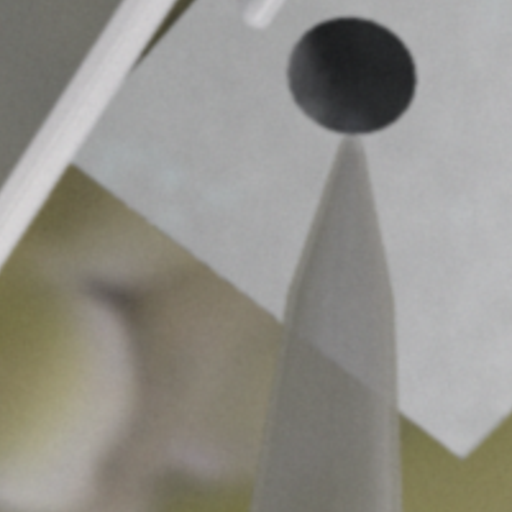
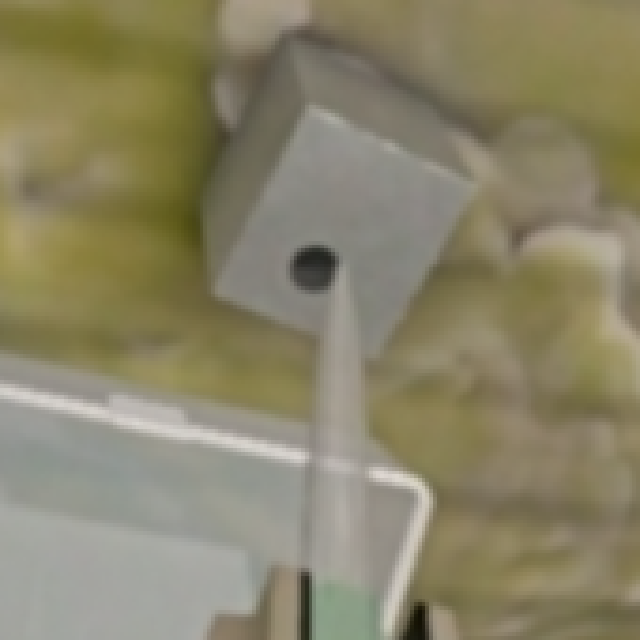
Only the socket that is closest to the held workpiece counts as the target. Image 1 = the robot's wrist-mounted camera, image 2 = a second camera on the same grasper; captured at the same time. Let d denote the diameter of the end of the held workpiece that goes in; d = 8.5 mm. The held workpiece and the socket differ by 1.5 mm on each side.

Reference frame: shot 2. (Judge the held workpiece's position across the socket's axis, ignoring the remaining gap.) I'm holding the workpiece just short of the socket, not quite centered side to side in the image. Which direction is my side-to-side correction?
Leftward.
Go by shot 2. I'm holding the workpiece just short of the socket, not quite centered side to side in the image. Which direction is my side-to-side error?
Rightward.
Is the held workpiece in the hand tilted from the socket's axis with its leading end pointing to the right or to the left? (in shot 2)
right
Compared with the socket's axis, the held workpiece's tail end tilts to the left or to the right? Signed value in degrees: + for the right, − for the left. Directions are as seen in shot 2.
-7
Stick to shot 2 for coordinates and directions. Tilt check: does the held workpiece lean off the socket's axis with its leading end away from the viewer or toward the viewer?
away
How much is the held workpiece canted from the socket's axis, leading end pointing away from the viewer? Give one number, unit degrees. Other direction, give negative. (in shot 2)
5
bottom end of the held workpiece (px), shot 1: [351, 144]
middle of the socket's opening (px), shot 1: [351, 76]
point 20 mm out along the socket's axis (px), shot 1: [327, 182]
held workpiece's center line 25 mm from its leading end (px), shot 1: [344, 251]
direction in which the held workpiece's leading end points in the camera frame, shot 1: [0.04, -0.23, 0.97]
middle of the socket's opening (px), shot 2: [314, 269]
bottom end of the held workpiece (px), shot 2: [341, 265]
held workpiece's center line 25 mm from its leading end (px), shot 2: [340, 311]
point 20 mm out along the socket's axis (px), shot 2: [325, 310]
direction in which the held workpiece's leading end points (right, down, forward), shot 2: [-0.08, -0.50, 0.86]
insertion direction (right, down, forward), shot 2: [-0.21, -0.54, 0.82]
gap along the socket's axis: 1.3 mm
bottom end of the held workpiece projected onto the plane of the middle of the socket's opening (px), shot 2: [340, 262]
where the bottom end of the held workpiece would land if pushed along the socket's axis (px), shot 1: [353, 137]
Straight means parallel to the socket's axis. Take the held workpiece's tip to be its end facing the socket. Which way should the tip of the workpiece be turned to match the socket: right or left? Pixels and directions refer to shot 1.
Right
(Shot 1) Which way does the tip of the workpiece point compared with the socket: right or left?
Left
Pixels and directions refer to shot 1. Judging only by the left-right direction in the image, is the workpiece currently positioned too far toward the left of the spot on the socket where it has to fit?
No
